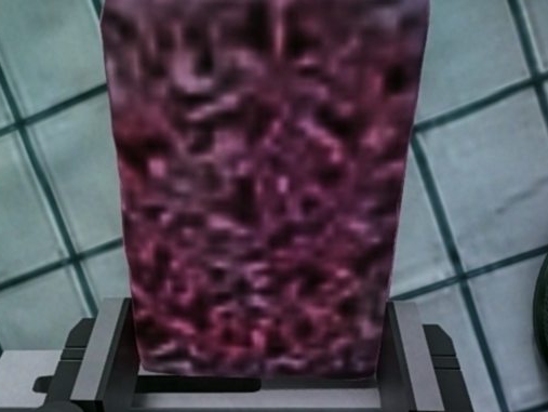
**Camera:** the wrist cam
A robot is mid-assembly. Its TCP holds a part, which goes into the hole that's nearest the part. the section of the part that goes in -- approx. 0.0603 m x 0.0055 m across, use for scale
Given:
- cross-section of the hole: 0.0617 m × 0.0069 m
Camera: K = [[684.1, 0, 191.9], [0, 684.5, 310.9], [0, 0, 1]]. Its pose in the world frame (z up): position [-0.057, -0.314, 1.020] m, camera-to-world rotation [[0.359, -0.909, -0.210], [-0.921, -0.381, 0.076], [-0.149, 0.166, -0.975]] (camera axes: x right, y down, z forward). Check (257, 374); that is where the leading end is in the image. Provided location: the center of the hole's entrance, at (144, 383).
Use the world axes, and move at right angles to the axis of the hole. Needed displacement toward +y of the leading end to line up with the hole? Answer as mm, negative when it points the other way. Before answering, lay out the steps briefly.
Move to the right ≈ -29.3 mm, along [0.48, -0.86, -0.17]
Move away from the viewer ≈ 5.8 mm, along [0.36, 0.37, -0.86]
y: -29.3 × -0.86 + 5.8 × 0.37 = 27.3 mm
=> +27.3
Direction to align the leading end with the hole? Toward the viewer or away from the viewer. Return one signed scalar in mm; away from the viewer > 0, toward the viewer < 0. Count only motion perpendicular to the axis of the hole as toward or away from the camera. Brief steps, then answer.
Leading end at (257, 374), hole at (144, 383)
Gap along the axis ≈ 3.1 mm
Pushed straight in, it lands at (258, 383)
Its miss has a component of 15.5 px toward the viewer
Scale that way ≈ 2.67 px/mm
Offset = 15.5 / 2.67 = 5.8 mm
=> +5.8
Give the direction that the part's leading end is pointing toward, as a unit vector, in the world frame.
[-0.85, -0.32, -0.41]
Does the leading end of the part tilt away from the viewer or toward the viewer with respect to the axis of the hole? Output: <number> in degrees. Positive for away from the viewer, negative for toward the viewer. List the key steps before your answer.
Leading end at (257, 374)
50 mm back along its center line: (258, 193)
If it were straight, that would be at (245, 202)
The difference has a component of 8.0 px away from the viewer
At about 2.37 px/mm, that's 8.0 / 2.37 = 3.4 mm
Its tail end leans asin(3.4 / 50) = 4° that way, so its leading end points toward the viewer
=> -4
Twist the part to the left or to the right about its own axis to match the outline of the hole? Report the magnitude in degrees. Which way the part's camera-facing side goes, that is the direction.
left, 1°
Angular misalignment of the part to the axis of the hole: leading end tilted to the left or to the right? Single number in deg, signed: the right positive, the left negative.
-4
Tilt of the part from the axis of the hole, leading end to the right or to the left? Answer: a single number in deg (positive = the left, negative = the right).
+4
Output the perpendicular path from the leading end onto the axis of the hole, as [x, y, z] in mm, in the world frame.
[-12.1, 27.3, 0.1]
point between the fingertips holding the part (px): (256, 333)
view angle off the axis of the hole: 47°
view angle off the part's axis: 51°
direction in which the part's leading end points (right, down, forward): [0.05, 0.83, 0.56]
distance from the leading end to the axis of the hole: 29.9 mm
